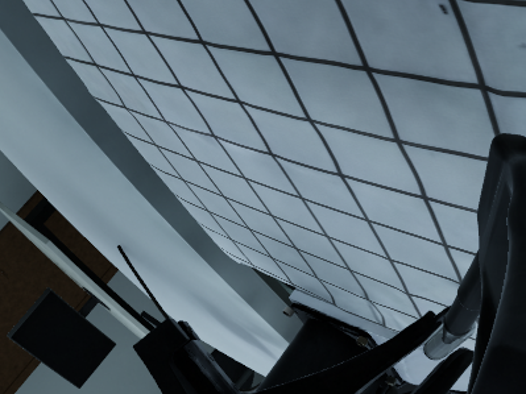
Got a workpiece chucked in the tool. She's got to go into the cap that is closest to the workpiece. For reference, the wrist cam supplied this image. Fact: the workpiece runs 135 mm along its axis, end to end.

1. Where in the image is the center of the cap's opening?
(461, 325)

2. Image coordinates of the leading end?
(447, 339)

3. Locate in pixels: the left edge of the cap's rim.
(447, 325)

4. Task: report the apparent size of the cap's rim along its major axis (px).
28 px

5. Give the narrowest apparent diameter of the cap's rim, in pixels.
27 px

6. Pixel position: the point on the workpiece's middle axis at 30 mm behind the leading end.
(468, 304)

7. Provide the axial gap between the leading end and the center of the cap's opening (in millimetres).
4.3 mm

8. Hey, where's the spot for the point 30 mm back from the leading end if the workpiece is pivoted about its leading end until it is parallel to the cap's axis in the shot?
(471, 317)

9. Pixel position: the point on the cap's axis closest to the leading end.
(464, 322)

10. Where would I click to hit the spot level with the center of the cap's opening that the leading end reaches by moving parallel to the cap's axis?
(444, 342)

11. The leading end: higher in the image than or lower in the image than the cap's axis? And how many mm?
lower, 5.3 mm

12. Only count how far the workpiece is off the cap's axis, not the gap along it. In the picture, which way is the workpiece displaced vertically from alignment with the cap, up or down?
Down

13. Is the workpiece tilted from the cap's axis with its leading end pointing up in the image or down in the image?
down

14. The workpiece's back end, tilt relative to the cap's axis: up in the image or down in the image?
up
